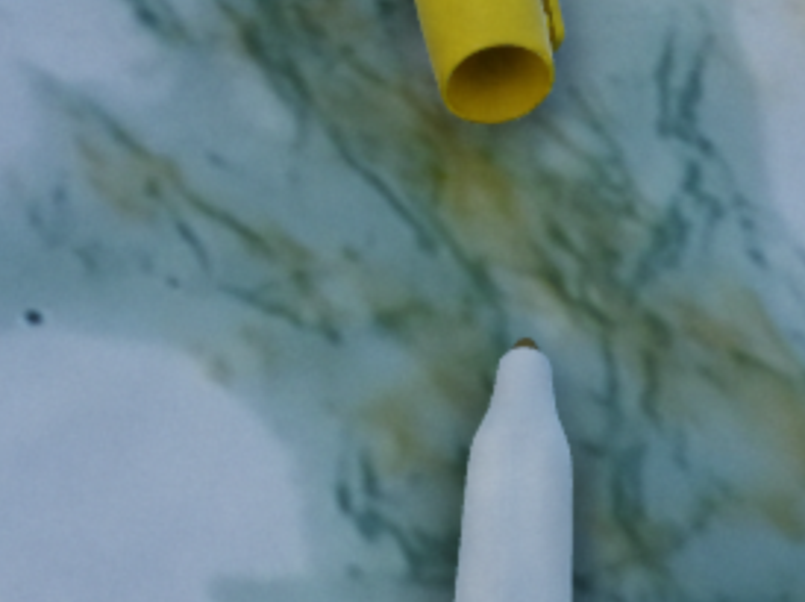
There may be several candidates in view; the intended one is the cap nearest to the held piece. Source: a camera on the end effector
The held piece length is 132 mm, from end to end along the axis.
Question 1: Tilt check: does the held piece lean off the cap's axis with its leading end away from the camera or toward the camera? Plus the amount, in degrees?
away, 4°
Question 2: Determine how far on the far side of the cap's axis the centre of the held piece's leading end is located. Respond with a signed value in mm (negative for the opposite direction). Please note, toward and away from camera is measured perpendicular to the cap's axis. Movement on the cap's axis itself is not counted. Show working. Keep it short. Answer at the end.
Leading end at (526, 339), cap at (498, 84)
Gap along the axis ≈ 27.4 mm
Pushed straight in, it lands at (473, 104)
Its miss has a component of 14.2 px away from the camera
Scale that way ≈ 7.7 px/mm
Offset = 14.2 / 7.7 = 1.8 mm
=> 1.8
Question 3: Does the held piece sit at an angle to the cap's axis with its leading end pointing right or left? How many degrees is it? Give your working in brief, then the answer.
Leading end at (526, 339)
20 mm back along its center line: (515, 542)
If it were straight, that would be at (572, 545)
The difference has a component of 53.8 px left
At about 13.16 px/mm, that's 53.8 / 13.16 = 4.1 mm
Its rear end leans asin(4.1 / 20) = 12° that way, so its leading end points right
=> right, 12°
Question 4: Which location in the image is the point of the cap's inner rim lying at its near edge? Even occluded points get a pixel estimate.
(490, 48)
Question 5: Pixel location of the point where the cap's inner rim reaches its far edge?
(505, 119)
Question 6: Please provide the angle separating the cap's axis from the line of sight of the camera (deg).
46°
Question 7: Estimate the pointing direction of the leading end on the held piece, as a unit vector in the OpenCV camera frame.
[0.09, -0.79, 0.61]
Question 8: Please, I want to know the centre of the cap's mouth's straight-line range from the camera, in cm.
16.3 cm
